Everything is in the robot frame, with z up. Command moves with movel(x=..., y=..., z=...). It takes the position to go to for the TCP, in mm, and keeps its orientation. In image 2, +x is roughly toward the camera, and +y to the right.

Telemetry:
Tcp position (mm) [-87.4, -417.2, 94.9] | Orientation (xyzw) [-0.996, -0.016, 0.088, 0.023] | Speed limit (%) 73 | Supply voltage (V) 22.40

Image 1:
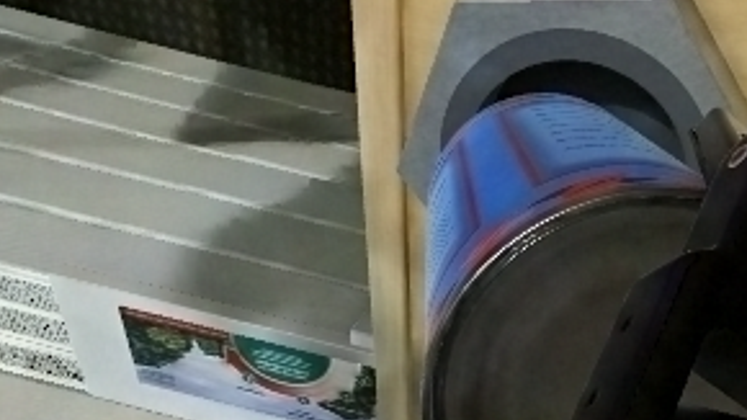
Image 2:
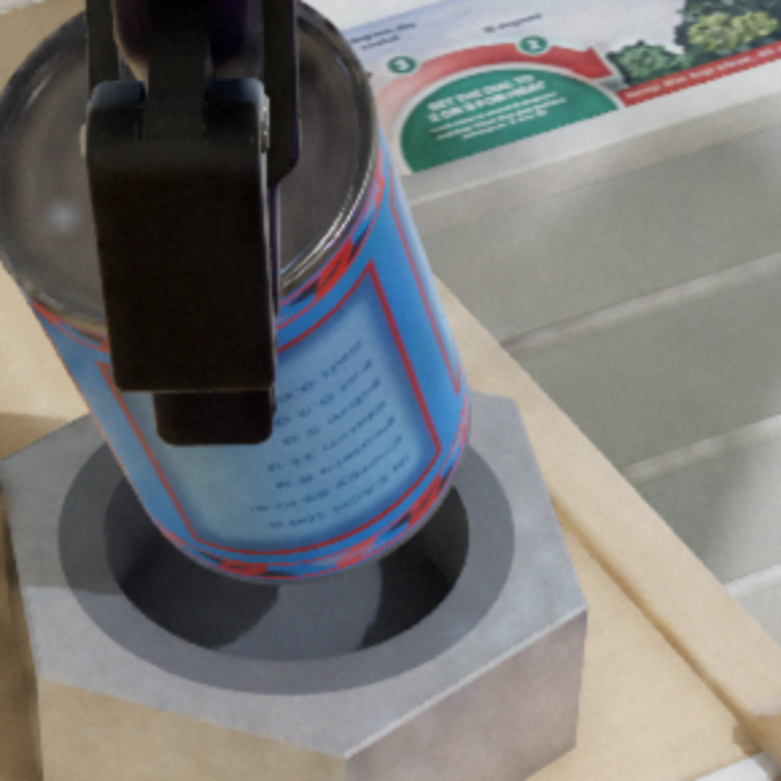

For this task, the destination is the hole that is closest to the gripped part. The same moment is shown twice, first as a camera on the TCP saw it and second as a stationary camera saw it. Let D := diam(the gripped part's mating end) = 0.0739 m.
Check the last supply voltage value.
22.40 V
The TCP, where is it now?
[-87.4, -417.2, 94.9]
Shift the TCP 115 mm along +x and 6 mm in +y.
movel(x=27.6, y=-411.2, z=94.9)
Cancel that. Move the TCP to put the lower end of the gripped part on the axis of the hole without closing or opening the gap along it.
movel(x=-83.1, y=-419.7, z=94.9)
